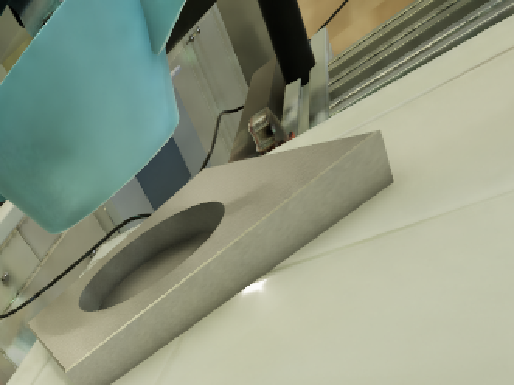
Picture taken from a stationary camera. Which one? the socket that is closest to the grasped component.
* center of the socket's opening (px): (142, 259)
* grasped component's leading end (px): (108, 184)
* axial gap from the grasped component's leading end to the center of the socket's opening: 44.0 mm
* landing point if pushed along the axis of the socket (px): (148, 253)
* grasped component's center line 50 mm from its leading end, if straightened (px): (54, 91)

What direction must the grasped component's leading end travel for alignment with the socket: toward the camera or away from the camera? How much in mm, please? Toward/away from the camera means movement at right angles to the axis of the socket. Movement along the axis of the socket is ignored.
Unclear from this view: probably between 4.0 mm toward and 7.0 mm away. A closer look or another angle would help.

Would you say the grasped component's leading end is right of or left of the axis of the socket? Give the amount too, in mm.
right, 4.1 mm

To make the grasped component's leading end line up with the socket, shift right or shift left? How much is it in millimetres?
left, 4.1 mm
